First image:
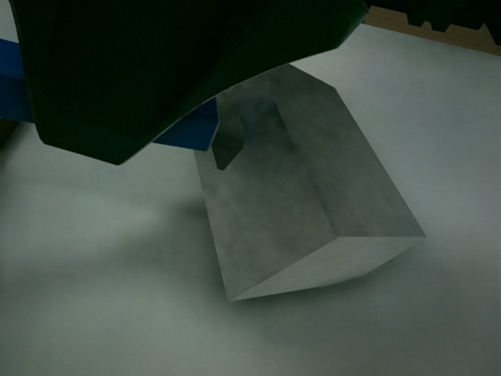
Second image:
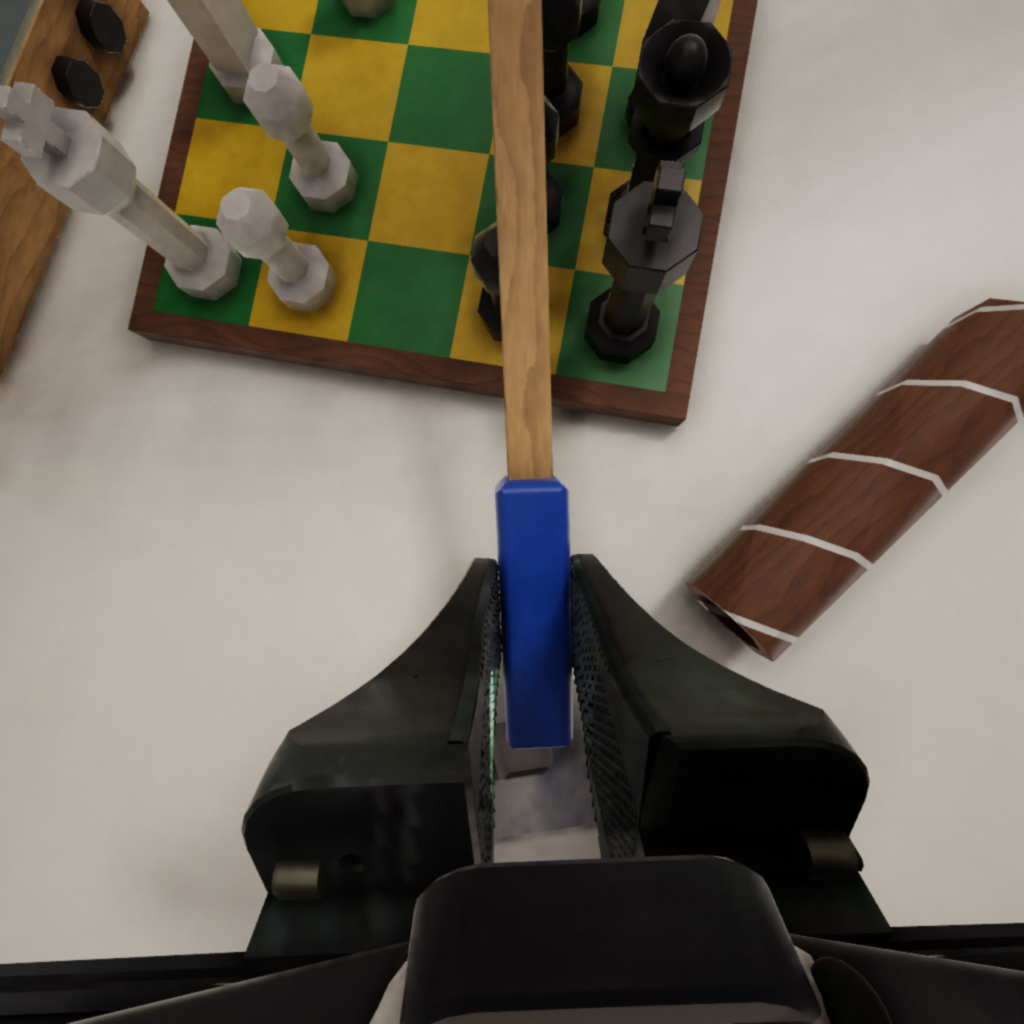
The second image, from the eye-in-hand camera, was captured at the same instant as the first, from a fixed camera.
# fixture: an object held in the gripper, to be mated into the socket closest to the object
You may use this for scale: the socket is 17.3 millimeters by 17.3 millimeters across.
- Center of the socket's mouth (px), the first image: (226, 138)
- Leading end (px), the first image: (214, 123)
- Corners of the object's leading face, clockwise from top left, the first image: (218, 92), (222, 121), (209, 153), (206, 124)
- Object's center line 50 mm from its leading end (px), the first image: (30, 85)
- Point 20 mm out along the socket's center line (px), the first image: (168, 124)
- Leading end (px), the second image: (538, 733)
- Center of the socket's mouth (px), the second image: (517, 746)
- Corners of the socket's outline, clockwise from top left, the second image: (485, 724), (548, 714), (554, 771), (483, 782)
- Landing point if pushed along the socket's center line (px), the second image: (540, 742)
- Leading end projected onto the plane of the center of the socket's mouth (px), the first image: (222, 125)
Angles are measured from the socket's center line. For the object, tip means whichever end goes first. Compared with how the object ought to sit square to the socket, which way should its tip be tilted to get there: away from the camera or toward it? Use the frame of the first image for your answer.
Away from the camera
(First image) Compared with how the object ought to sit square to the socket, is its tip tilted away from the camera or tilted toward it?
Toward it
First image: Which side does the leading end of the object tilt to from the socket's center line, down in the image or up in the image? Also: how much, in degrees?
Up, 3.7°
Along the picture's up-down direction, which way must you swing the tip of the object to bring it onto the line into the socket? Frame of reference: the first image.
Downward
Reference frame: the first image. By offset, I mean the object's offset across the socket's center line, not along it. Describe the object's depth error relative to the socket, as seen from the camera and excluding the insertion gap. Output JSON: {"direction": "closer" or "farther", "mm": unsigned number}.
{"direction": "farther", "mm": 4.5}
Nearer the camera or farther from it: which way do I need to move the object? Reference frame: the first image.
Nearer the camera.
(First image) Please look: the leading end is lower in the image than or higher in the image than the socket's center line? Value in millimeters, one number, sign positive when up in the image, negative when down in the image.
3.8
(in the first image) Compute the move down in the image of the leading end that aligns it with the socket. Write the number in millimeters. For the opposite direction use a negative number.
3.8
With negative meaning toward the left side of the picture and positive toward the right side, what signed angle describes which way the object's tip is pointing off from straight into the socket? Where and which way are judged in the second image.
-10.6°
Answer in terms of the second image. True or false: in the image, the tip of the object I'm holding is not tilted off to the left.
False
